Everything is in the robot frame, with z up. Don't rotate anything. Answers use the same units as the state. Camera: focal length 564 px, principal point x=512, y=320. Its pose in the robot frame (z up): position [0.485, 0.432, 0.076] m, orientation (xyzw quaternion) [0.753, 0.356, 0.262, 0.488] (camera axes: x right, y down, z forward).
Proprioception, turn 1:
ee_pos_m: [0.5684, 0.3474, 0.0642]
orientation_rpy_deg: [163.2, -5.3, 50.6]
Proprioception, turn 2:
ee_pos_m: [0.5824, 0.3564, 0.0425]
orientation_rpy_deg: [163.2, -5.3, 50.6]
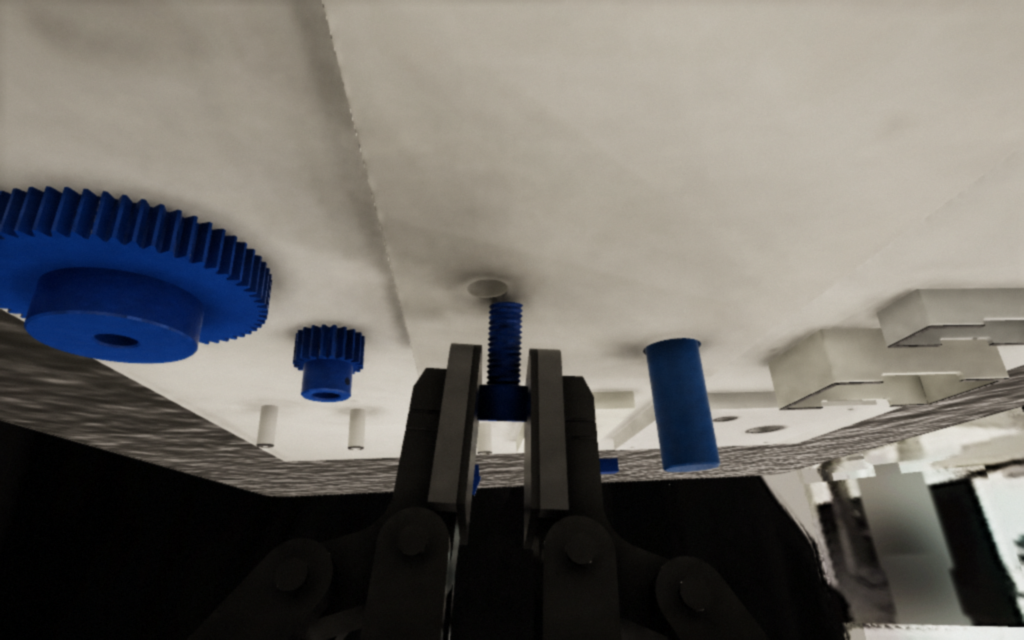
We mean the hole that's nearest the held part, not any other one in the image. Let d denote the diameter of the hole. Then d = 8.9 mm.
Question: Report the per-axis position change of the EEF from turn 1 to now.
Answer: [0.0140, 0.0090, -0.0217]
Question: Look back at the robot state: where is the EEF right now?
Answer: [0.5824, 0.3564, 0.0425]
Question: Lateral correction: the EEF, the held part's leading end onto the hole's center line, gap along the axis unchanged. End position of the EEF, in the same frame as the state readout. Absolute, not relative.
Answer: [0.5767, 0.3557, 0.0425]
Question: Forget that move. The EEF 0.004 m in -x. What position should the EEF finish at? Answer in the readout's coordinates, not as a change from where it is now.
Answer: [0.5784, 0.3564, 0.0425]
